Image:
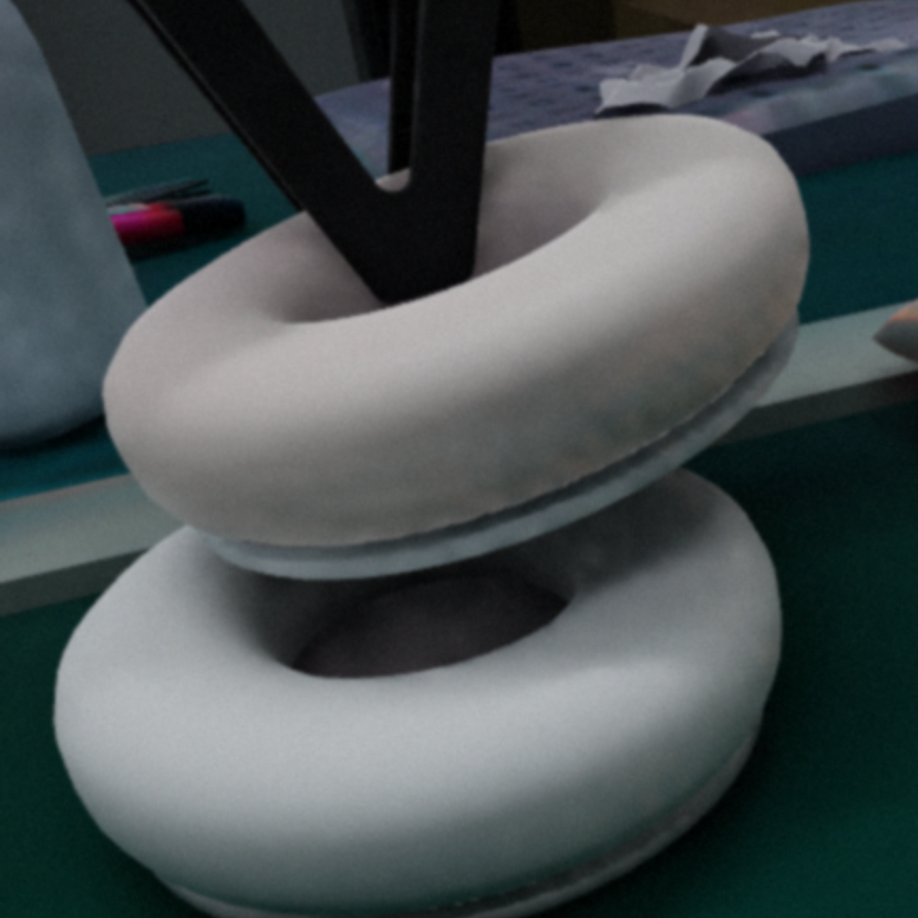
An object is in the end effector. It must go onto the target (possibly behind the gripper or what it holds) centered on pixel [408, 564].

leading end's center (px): [496, 401]
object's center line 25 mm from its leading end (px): [430, 233]
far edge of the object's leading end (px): [467, 310]
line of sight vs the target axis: 62.7 degrees
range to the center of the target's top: 17.2 cm
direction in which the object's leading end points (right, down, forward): [0.27, 0.79, 0.55]
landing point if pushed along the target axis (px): [509, 472]

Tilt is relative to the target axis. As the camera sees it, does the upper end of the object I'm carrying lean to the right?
No

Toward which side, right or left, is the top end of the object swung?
left

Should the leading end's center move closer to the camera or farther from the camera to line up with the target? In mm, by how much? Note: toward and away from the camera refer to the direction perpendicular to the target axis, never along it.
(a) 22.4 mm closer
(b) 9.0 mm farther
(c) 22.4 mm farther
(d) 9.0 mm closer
a

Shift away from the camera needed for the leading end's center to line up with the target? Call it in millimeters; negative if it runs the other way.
-22.4
